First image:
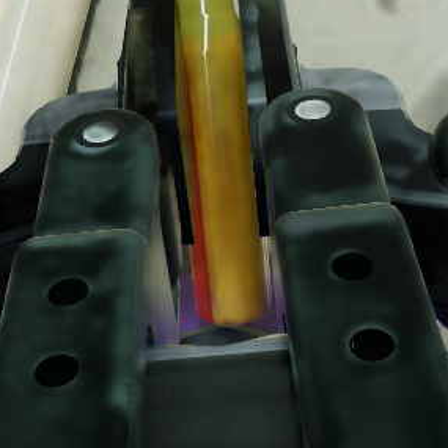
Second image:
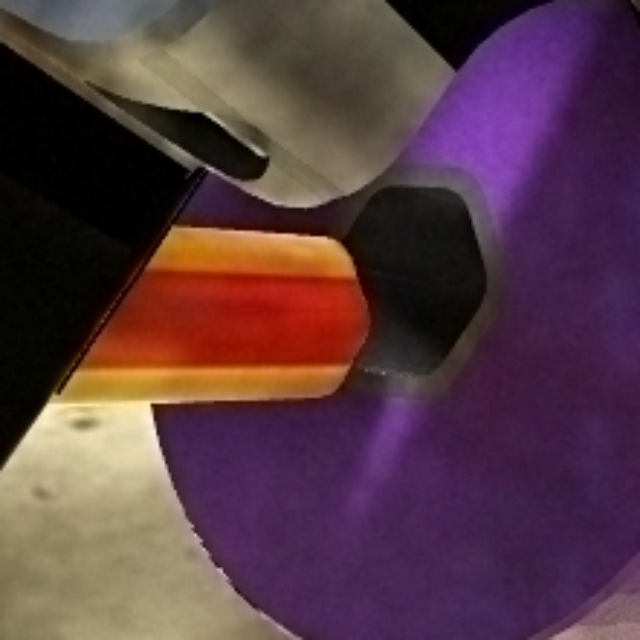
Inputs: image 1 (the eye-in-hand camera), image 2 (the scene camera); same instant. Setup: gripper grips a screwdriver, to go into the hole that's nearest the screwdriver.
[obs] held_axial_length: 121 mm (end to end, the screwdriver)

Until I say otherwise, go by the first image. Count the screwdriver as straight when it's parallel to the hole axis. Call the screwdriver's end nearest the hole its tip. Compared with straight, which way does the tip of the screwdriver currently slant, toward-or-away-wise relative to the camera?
Toward the camera

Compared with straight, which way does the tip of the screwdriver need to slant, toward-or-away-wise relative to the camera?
Away from the camera

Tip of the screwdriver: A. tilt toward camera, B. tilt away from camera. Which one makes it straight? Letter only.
B

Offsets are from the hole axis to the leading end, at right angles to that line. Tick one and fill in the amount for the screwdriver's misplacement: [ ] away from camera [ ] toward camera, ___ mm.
Away from camera, 5 mm

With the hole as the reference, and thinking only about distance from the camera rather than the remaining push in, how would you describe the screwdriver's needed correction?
Closer to the camera

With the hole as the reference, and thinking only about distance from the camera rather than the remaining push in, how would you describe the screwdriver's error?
Further from the camera than the target

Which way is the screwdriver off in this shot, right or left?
It's off to the right.
